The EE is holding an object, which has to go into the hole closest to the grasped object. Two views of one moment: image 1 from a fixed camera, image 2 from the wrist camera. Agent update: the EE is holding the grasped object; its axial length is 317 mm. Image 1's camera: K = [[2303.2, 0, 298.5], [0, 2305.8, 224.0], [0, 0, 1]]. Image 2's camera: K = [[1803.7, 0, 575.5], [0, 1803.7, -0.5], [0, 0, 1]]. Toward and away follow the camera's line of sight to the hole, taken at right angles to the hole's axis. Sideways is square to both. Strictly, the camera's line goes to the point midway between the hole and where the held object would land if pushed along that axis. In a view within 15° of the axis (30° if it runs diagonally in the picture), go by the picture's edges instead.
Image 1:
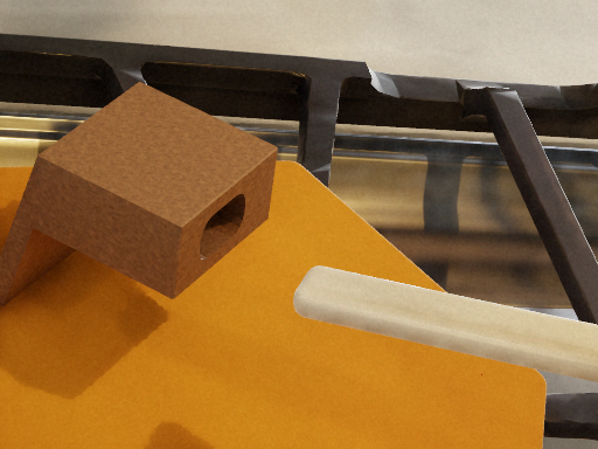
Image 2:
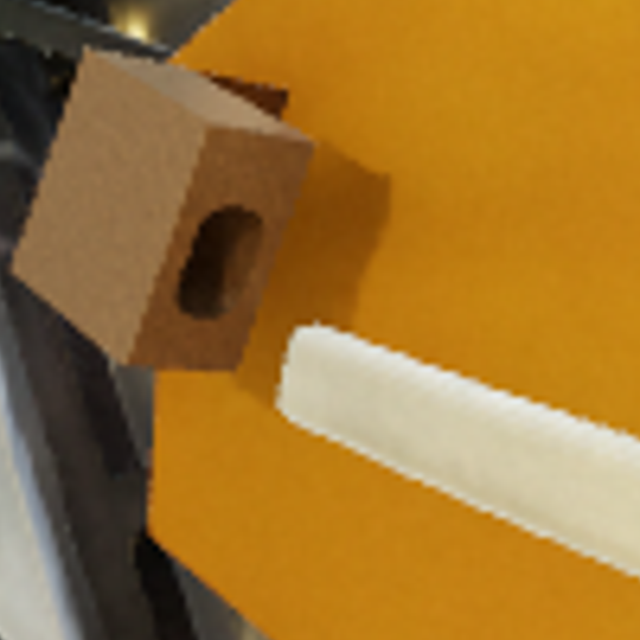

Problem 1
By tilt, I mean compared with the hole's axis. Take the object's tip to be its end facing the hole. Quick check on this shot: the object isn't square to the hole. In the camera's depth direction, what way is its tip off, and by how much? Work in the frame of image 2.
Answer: Away from the camera, 11°

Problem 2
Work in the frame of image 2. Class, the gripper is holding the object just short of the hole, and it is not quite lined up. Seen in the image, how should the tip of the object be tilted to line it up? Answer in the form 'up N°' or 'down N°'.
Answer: up 8°

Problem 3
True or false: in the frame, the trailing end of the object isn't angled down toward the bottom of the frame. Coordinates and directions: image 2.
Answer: True

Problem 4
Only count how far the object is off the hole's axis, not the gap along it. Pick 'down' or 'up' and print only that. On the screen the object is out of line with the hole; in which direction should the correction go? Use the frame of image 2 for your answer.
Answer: up

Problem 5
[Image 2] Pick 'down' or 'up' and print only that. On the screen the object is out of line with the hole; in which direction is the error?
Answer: down

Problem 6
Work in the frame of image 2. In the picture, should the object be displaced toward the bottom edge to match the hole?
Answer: No
